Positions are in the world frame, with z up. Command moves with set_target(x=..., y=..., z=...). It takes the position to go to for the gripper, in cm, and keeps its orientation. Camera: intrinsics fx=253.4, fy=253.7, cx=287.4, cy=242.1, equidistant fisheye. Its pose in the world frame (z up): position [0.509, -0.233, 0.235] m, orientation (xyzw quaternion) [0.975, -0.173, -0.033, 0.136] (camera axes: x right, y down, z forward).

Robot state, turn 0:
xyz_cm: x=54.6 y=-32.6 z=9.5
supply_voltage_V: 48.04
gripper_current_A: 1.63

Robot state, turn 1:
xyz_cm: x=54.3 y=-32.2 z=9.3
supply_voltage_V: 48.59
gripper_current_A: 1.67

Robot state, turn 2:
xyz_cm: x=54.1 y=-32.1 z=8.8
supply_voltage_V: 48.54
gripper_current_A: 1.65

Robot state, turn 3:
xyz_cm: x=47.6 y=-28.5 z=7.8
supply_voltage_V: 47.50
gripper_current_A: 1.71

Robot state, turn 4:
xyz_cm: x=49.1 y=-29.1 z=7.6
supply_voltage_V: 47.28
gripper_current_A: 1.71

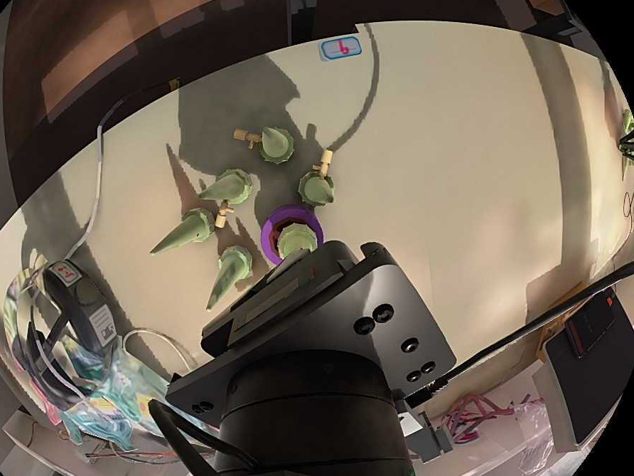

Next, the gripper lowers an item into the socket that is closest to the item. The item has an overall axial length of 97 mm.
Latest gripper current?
1.71 A
